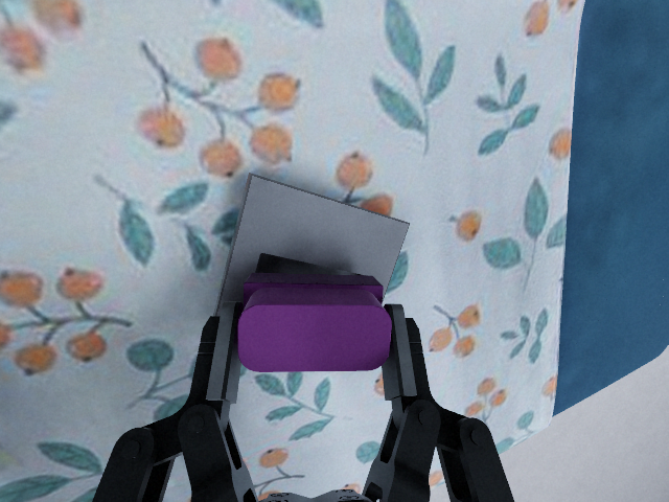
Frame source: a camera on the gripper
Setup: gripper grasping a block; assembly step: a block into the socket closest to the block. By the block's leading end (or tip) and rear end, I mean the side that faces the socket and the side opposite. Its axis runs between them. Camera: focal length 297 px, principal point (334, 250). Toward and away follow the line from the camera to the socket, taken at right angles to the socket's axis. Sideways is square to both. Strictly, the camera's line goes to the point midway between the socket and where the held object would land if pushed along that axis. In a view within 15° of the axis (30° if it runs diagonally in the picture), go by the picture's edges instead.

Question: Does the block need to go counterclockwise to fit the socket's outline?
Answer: No
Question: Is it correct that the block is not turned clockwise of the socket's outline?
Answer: Yes
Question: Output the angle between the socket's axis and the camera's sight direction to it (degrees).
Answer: 27°
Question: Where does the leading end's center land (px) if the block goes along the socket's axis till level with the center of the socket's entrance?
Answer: (308, 296)
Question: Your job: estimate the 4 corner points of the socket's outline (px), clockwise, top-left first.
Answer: (260, 252), (372, 277), (354, 329), (244, 314)
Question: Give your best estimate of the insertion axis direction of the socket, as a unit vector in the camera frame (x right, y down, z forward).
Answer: [-0.31, -0.25, 0.92]
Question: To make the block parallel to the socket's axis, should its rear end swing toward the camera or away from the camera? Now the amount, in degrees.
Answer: away, 11°
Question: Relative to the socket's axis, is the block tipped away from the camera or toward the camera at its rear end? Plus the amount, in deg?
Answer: toward, 11°
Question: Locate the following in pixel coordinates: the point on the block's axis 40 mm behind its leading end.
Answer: (316, 337)
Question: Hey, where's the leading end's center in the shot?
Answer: (312, 303)
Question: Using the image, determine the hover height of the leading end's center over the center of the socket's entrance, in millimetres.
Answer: 10 mm
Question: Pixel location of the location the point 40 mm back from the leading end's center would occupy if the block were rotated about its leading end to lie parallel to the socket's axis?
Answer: (336, 345)
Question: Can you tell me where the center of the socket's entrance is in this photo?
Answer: (311, 294)
